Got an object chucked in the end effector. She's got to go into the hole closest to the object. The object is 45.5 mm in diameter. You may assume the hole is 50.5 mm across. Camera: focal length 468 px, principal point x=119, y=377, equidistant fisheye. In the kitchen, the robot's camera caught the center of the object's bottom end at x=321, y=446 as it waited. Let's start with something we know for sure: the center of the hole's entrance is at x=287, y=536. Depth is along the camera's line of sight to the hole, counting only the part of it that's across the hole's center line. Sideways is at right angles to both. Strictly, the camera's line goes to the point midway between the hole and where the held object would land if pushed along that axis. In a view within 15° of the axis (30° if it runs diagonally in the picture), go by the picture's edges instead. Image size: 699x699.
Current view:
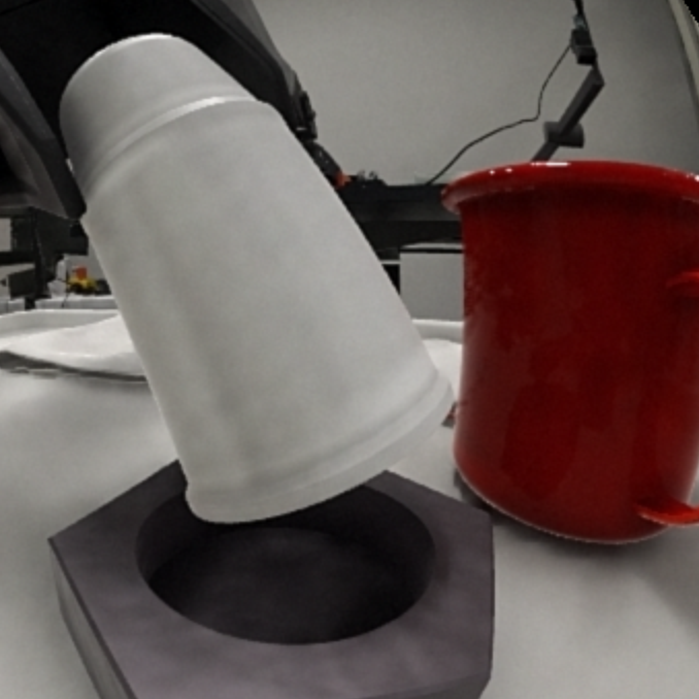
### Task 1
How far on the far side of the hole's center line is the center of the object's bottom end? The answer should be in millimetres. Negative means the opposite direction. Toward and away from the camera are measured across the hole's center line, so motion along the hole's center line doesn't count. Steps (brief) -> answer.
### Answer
Lower end at x=321, y=446, hole at x=287, y=536
Gap along the axis ≈ 14.9 mm
Pushed straight in, it lands at x=313, y=527
Its miss has a component of 10.7 px away from the camera
Scale that way ≈ 3.11 px/mm
Offset = 10.7 / 3.11 = 3.4 mm
Answer: 3.4
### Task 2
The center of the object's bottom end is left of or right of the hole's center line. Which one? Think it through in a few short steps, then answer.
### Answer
Lower end at x=321, y=446, hole at x=287, y=536
Gap along the axis ≈ 14.9 mm
Pushed straight in, it lands at x=313, y=527
Its miss has a component of 25.0 px right
Scale that way ≈ 5.82 px/mm
Offset = 25.0 / 5.82 = 4.3 mm
Answer: Right
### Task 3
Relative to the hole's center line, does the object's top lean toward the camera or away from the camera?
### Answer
Away
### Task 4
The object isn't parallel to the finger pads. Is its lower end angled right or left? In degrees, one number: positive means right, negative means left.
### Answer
0
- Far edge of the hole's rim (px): x=296, y=472
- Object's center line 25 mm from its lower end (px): x=254, y=302
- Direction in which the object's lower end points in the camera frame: [0.43, 0.90, -0.05]
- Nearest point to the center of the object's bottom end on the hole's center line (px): x=293, y=453
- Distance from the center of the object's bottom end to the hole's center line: 5.5 mm
